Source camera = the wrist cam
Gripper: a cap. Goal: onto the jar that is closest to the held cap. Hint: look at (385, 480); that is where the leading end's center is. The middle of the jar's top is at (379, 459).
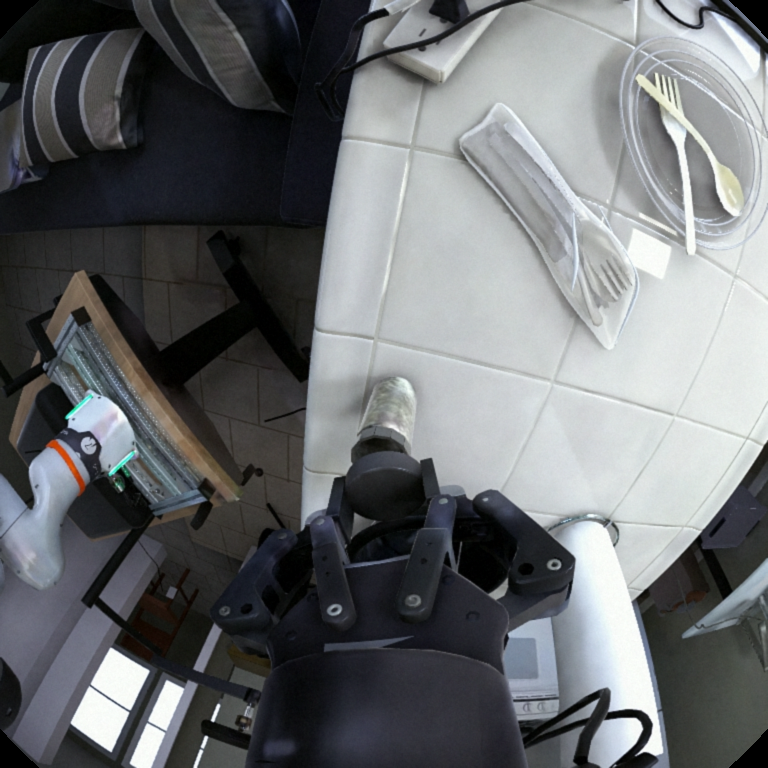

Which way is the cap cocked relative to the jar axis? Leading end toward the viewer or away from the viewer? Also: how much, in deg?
Toward, 2 degrees
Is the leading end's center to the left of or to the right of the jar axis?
Right
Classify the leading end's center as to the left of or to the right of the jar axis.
Right
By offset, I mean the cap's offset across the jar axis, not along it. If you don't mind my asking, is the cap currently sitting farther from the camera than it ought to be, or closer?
closer
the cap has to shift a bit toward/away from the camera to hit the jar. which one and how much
away, 11 mm
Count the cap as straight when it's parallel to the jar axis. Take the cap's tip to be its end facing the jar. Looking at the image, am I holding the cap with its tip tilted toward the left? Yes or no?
Yes
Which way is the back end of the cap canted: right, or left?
It's canted right.
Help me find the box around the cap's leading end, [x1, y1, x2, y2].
[345, 450, 424, 505]
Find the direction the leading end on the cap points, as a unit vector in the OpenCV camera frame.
[-0.06, -0.52, 0.85]
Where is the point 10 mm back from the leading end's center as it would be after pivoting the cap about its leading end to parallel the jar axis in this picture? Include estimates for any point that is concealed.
(383, 492)
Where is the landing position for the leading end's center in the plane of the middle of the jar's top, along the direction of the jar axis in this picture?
(391, 448)
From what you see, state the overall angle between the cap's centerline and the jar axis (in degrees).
12 degrees
